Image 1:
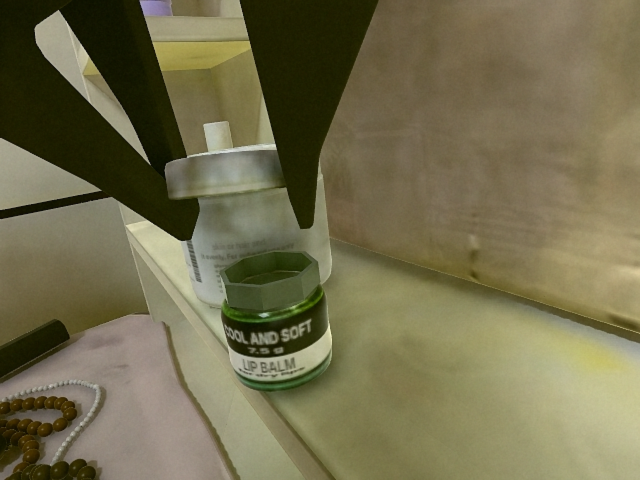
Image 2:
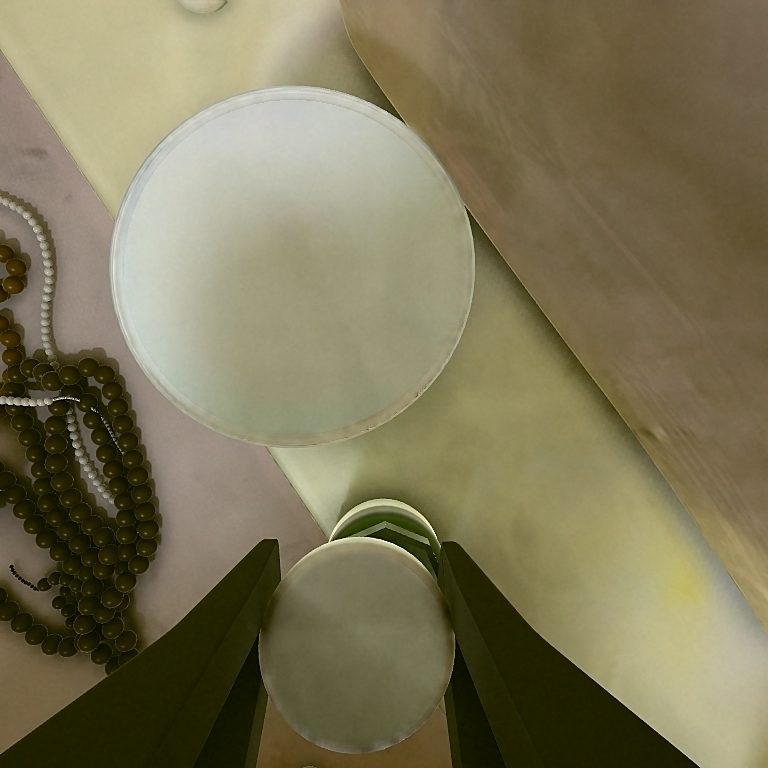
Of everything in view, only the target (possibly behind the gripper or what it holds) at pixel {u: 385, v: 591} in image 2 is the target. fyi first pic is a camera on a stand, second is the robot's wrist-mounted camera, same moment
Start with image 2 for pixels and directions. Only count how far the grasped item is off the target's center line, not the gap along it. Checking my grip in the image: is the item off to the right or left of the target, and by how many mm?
Left, 5.5 mm
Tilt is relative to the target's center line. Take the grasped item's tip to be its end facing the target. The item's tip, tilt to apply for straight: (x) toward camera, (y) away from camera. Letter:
x
